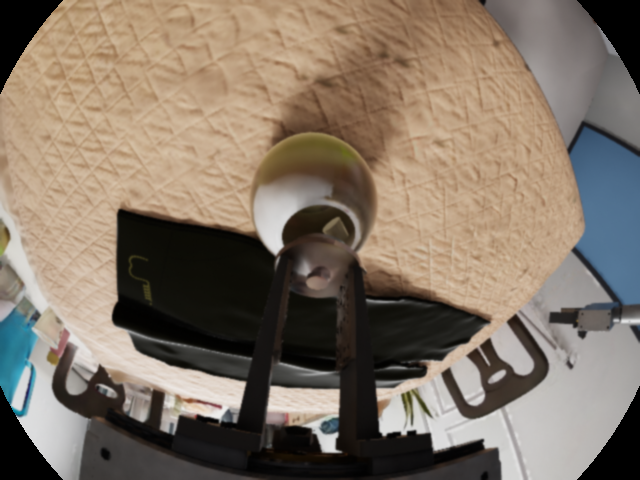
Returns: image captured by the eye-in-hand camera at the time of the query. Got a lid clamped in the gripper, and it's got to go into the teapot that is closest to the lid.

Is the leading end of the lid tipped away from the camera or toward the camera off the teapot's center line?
toward
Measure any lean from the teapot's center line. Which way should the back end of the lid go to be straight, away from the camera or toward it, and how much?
Toward the camera, 4 degrees.
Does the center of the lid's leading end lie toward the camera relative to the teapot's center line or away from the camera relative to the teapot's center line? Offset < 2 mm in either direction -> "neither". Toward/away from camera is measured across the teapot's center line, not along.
away
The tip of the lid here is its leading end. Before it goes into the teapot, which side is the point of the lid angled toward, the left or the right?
It's angled toward the right.
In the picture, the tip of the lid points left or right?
right
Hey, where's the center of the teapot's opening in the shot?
[319, 237]
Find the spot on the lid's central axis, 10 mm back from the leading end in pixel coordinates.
[317, 271]
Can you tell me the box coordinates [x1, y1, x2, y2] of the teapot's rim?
[282, 204, 355, 264]
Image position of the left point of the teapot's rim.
[282, 242]
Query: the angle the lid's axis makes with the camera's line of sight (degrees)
47°
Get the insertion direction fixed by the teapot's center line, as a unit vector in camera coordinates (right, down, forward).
[-0.09, -0.61, 0.79]
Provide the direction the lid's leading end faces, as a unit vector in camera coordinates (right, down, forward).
[0.04, -0.67, 0.74]
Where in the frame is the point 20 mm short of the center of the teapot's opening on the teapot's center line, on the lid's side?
[322, 262]
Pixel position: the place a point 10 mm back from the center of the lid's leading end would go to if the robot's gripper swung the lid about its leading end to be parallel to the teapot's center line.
[320, 270]
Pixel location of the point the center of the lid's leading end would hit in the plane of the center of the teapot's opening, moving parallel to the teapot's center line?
[317, 252]
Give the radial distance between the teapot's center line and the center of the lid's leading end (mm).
10.5 mm
